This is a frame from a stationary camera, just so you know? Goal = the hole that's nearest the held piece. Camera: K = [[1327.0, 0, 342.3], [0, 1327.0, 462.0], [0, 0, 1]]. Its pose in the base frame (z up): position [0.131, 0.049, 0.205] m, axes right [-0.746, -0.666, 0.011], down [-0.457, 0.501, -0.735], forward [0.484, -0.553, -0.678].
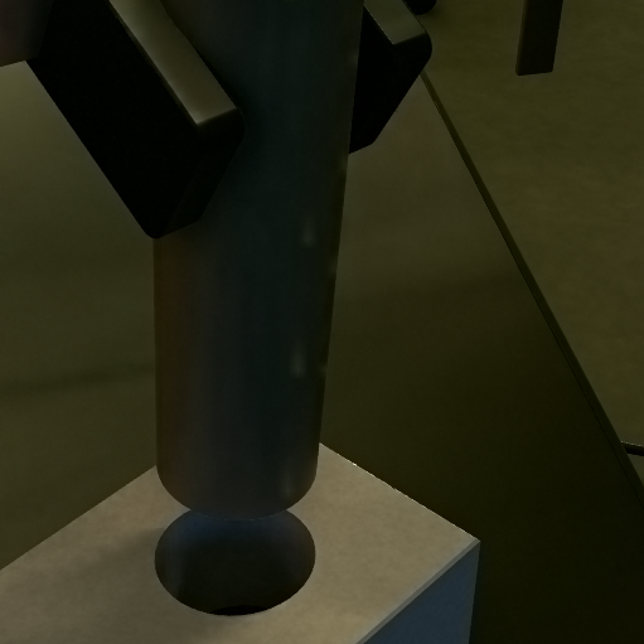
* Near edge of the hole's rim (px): (238, 615)
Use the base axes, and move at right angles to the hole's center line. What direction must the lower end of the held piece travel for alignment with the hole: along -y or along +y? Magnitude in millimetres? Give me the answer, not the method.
2 mm +y
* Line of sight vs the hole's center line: 43°
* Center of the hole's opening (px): (235, 554)
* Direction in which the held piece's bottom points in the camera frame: [-0.09, 0.72, 0.69]
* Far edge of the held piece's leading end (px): (233, 410)
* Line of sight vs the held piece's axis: 46°
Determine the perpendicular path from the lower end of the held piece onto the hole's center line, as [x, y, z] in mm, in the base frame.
[-0.3, 1.9, 0.0]
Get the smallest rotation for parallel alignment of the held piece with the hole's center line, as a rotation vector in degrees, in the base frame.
[-2, 4, 0]
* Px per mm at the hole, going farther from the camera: 4.5
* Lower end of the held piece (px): (237, 463)
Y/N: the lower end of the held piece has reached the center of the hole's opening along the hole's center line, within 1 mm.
No
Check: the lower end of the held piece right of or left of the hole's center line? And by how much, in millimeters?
1 mm right
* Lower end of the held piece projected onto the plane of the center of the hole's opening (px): (242, 547)
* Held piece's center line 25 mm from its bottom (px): (242, 334)
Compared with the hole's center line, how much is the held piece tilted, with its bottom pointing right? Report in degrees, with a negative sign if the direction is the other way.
-4
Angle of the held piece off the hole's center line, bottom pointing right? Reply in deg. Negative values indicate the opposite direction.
-4
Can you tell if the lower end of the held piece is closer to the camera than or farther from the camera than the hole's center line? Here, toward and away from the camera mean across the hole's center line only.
Farther
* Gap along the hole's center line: 18 mm
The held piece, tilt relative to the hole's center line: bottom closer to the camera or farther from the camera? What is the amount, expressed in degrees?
1° farther
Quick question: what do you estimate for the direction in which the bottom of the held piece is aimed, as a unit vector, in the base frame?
[0.07, 0.04, -1.00]
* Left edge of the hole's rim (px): (154, 559)
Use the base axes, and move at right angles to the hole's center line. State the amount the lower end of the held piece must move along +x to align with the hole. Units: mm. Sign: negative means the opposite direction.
0
